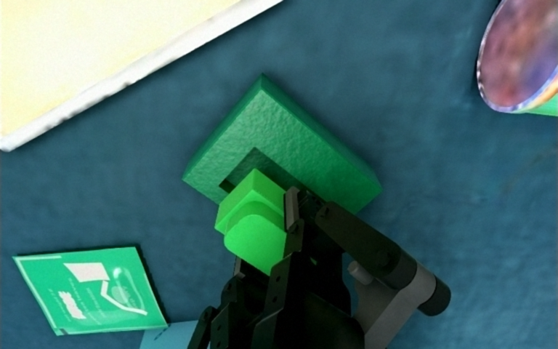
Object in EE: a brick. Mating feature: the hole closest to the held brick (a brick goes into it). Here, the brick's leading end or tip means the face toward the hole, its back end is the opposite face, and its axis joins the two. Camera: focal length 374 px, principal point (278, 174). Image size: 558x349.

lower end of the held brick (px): (278, 216)
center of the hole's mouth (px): (277, 197)
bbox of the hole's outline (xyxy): [218, 146, 335, 242]
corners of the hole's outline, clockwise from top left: (254, 146), (335, 208), (298, 242), (218, 186)
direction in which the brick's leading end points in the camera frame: [-0.01, -0.49, 0.87]
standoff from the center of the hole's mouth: 16.9 mm
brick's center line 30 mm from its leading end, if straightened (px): (279, 250)
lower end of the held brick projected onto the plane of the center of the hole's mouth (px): (278, 201)
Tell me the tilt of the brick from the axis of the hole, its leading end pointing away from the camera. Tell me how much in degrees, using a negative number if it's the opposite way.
-1
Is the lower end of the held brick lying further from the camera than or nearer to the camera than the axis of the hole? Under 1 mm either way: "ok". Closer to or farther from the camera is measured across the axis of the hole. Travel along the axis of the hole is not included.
further
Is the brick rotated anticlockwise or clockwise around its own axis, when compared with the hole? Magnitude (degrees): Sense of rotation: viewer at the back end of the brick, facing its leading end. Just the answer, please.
clockwise, 1 degree
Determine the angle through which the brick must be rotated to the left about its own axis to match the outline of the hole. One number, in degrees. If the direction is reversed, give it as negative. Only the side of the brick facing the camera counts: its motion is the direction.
1
